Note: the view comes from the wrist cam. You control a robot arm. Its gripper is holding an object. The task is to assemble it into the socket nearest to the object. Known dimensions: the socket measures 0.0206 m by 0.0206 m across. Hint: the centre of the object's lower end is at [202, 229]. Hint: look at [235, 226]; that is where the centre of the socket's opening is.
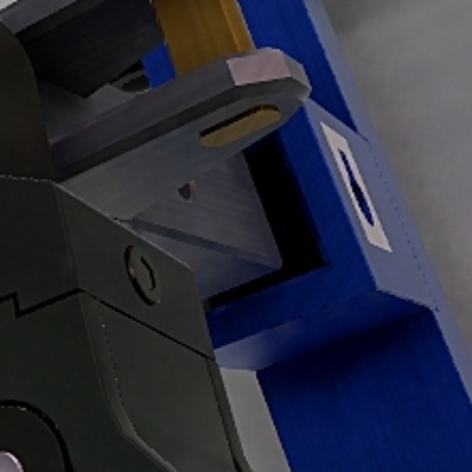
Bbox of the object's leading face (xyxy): [123, 141, 286, 316]
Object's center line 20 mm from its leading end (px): [144, 211]
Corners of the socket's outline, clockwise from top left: [149, 188], [275, 133], [328, 266], [194, 318]
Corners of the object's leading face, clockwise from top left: [123, 193], [240, 141], [286, 267], [164, 316]
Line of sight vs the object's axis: 24°
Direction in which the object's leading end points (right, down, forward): [0.55, 0.17, 0.82]
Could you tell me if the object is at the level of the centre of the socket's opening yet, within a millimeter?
No
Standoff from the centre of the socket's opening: 5 mm
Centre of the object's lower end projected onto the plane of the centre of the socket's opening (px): [212, 232]
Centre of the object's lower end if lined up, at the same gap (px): [225, 222]
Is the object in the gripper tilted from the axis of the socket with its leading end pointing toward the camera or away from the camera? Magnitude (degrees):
Toward, 4°
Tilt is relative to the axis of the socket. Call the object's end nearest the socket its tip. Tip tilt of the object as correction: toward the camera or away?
As correction, the tip should be tilted 4° away from the camera.
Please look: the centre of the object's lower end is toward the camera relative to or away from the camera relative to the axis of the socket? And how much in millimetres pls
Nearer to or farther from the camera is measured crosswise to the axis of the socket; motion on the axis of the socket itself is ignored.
Away, 3 mm
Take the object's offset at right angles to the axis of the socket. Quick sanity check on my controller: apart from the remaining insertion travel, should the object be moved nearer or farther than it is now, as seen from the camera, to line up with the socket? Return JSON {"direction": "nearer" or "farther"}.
{"direction": "nearer"}
